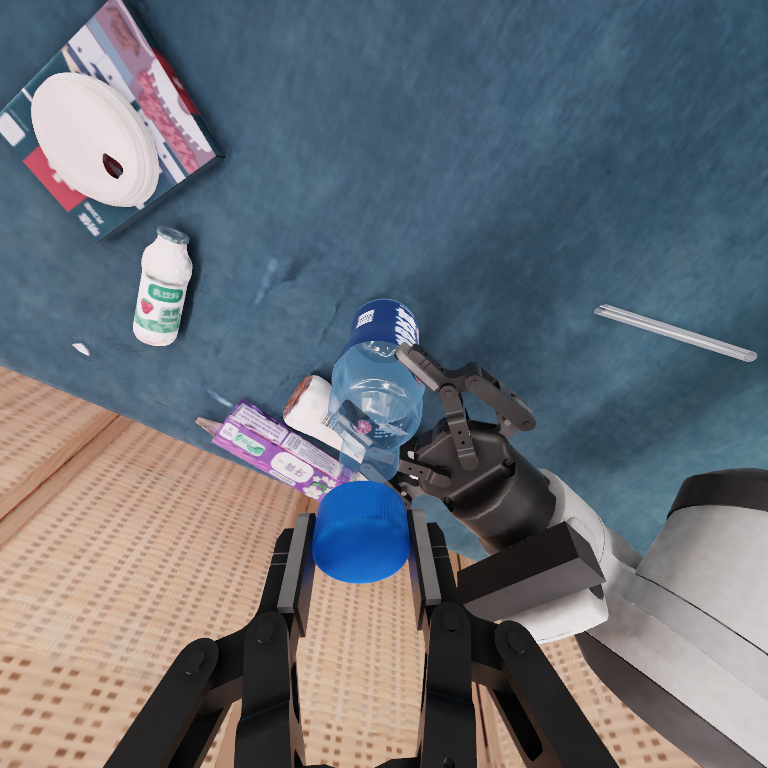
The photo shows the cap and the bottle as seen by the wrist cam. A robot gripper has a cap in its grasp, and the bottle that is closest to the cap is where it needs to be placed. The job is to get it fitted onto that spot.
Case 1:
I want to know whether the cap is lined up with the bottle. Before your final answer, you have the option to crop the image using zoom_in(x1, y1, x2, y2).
zoom_in(260, 360, 480, 580)
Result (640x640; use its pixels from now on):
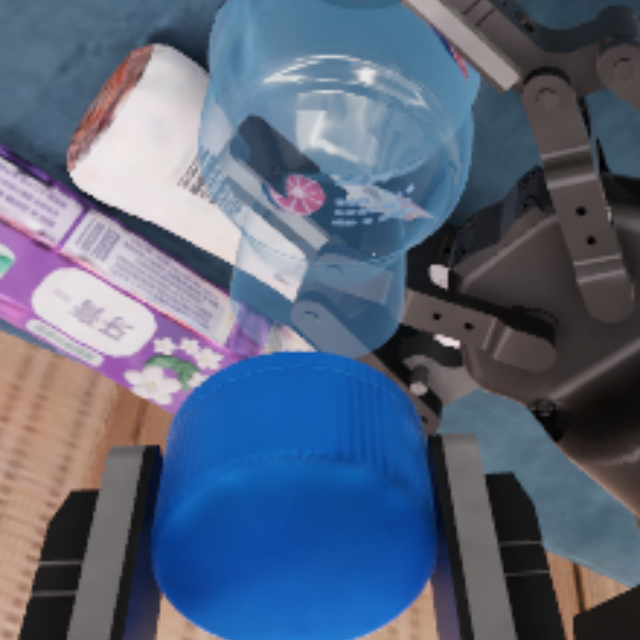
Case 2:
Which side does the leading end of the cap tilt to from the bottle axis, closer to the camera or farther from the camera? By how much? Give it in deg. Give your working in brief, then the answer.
If it were straight, the cap would be seen about 56° from end-on
It's seen about 47° from end-on
Its tail end leans 56 - 47 = 9° closer to the camera, so its leading end points farther from the camera
So: Farther, 9 degrees
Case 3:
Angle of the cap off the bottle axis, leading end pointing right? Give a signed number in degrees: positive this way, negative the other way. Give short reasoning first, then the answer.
Leading end at (297, 448)
20 mm back along its center line: (295, 563)
If it were straight, that would be at (282, 576)
The difference has a component of 11.5 px right
At about 7.18 px/mm, that's 11.5 / 7.18 = 1.6 mm
Its tail end leans asin(1.6 / 20) = 5° that way, so its leading end points left
So: -5
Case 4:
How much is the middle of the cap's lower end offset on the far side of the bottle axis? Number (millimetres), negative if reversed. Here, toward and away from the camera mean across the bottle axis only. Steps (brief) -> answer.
Leading end at (297, 448), bottle at (316, 305)
Gap along the axis ≈ 34.6 mm
Pushed straight on, it lands at (315, 285)
Its miss has a component of 19.8 px closer to the camera
Scale that way ≈ 3.64 px/mm
Offset = 19.8 / 3.64 = 5.4 mm
So: -5.4
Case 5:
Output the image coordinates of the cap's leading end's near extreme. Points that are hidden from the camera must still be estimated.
(306, 348)
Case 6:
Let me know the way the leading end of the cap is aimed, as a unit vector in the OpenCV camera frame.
[-0.05, -0.43, 0.90]
